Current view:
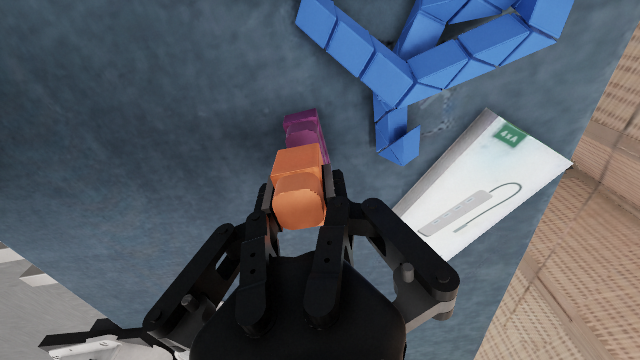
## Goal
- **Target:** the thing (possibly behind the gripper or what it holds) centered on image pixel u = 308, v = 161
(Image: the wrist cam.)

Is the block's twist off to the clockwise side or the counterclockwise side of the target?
clockwise
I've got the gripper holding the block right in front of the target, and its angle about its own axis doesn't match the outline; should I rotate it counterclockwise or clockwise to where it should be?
Rotate it 1.6° counterclockwise.
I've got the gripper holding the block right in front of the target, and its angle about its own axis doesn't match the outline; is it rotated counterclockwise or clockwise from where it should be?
It's rotated 1.6° clockwise from where it should be.
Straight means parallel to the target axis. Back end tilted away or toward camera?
toward
